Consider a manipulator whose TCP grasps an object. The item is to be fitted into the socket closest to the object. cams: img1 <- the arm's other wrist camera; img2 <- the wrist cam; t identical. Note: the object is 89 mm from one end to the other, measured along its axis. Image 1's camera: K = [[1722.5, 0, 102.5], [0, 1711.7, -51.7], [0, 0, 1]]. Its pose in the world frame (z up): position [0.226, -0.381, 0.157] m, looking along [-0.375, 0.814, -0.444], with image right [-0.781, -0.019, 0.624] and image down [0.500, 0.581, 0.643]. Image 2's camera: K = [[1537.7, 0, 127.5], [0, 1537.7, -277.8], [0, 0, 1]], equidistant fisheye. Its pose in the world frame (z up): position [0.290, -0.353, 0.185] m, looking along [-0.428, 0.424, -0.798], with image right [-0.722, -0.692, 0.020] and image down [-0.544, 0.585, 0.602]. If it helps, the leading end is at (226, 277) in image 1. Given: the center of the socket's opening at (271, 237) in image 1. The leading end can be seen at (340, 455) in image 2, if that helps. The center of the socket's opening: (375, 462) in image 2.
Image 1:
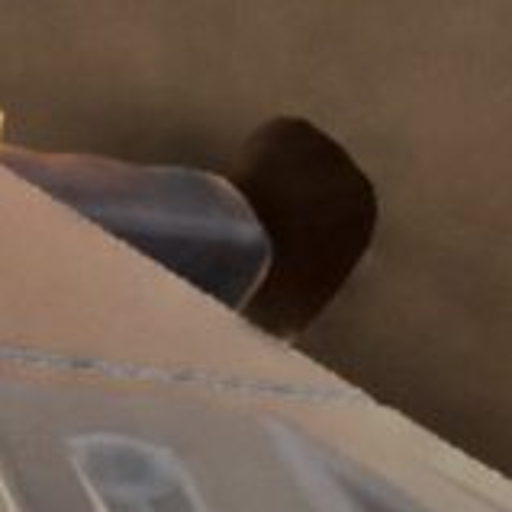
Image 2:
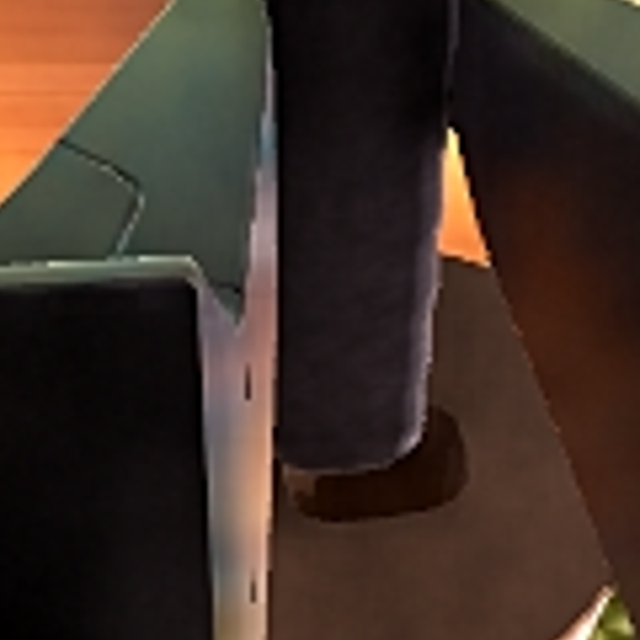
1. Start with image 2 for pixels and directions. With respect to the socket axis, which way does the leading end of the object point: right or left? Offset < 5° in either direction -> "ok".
ok

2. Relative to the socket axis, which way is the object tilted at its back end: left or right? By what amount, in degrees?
right, 0.1°

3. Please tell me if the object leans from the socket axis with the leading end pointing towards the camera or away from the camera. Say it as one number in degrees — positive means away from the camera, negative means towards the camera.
-13.6

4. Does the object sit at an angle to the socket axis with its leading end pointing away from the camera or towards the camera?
towards

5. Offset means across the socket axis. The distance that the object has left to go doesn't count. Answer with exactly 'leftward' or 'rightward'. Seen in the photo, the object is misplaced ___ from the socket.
leftward

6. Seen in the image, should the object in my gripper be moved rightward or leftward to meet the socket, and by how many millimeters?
Rightward, 3.2 mm

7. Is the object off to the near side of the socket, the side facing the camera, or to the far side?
near

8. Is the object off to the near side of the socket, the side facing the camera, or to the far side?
near
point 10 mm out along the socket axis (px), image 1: (192, 258)
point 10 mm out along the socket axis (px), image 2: (379, 413)
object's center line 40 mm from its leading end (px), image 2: (357, 114)
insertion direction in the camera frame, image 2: [0.09, 0.79, 0.60]
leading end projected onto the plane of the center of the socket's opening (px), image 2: (340, 466)
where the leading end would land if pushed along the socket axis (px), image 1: (245, 272)

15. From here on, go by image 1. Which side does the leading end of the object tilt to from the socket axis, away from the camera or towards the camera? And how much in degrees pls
towards, 5.0°

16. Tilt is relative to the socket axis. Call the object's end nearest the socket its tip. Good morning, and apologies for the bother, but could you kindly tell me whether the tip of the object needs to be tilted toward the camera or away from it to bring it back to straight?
Away
